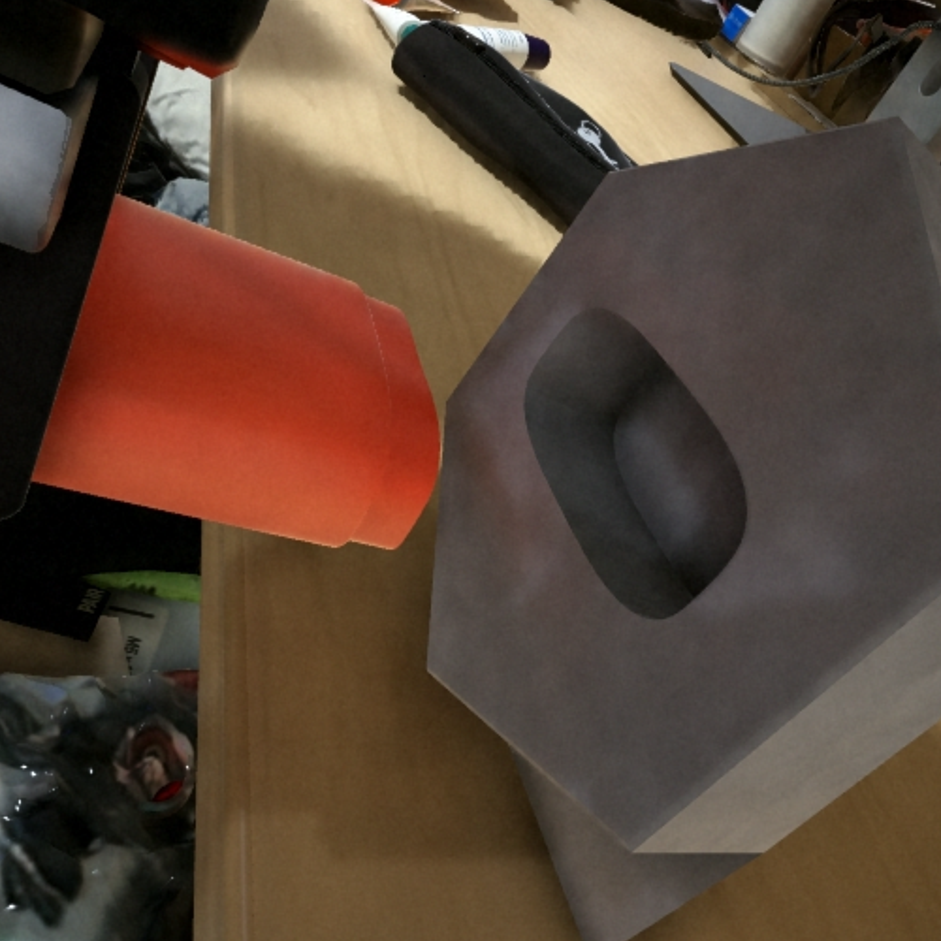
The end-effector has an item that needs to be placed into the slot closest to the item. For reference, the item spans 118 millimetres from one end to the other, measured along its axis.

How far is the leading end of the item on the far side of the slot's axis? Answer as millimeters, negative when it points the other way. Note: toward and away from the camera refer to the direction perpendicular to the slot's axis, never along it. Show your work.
Leading end at (390,415), slot at (614,443)
Gap along the axis ≈ 15.5 mm
Pushed straight in, it lands at (488,452)
Its miss has a component of 112.7 px away from the camera
Scale that way ≈ 4.77 px/mm
Offset = 112.7 / 4.77 = 23.6 mm
Answer: 23.6
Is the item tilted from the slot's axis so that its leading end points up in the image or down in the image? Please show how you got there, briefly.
Leading end at (390,415)
30 mm back along its center line: (131,336)
If it were straight, that would be at (140,319)
The difference has a component of 19.5 px down in the image
At about 9.56 px/mm, that's 19.5 / 9.56 = 2.0 mm
Its back end leans asin(2.0 / 30) = 4° that way, so its leading end points up in the image
Answer: Up
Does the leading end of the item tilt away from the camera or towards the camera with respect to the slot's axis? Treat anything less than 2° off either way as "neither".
Towards
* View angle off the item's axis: 70°
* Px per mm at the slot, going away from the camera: 5.9
